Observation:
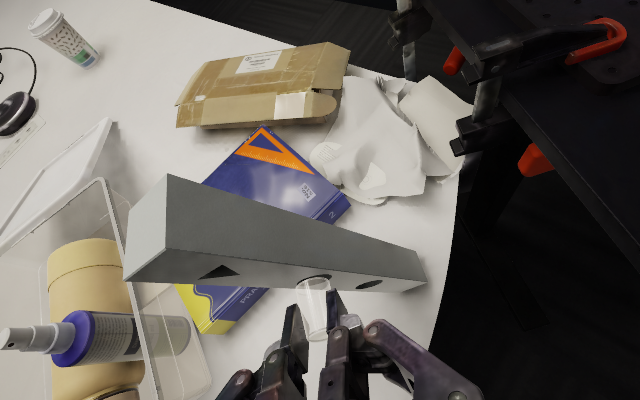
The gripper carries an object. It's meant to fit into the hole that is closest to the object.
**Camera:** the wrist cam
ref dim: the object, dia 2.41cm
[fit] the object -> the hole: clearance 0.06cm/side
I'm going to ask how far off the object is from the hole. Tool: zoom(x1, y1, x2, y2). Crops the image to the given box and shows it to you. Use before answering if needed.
zoom(250, 260, 360, 370)
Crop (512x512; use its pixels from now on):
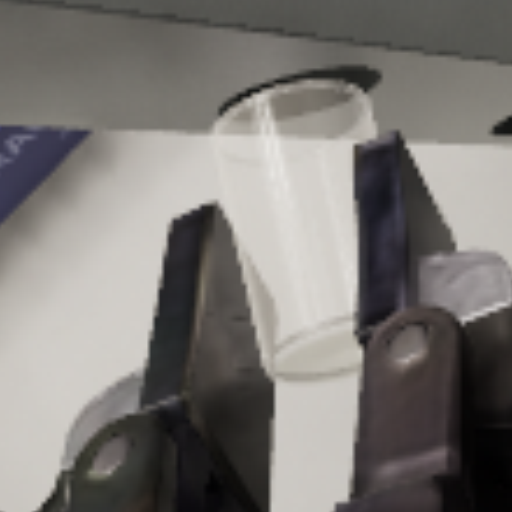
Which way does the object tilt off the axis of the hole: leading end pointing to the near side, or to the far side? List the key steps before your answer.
If it were straight, the object would be seen about 77° from end-on
It's seen about 64° from end-on
Its rear end leans 77 - 64 = 13° to the near side, so its leading end points to the far side
Answer: Far side
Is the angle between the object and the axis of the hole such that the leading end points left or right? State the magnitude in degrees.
Left, 1°
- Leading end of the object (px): (291, 121)
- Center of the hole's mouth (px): (300, 95)
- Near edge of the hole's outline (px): (295, 73)
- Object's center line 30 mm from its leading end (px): (337, 322)
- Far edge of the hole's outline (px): (304, 115)
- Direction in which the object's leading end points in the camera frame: [-0.23, -0.72, 0.66]
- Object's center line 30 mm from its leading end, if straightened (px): (336, 334)
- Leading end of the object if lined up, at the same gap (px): (305, 118)
